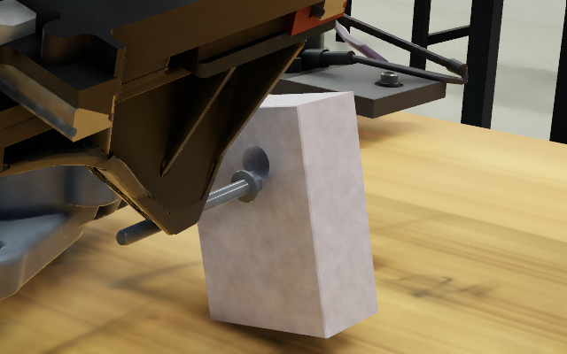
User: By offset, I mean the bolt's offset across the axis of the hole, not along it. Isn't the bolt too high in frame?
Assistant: No

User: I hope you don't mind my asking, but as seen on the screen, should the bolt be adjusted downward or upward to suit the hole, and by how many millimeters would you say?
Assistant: Upward, 5.7 mm

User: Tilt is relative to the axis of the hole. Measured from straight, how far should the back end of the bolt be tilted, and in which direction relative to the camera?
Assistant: 3°, away from the camera

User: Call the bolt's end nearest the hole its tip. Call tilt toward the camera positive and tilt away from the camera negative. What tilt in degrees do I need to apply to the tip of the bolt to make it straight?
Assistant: +3°

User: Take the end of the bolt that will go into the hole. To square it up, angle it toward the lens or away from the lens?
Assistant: Toward the lens

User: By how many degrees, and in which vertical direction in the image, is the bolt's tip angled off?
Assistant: 4° up

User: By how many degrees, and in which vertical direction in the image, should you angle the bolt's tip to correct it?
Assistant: 4° down

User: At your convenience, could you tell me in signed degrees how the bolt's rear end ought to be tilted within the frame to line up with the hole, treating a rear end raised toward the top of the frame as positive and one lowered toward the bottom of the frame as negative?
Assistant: +4°
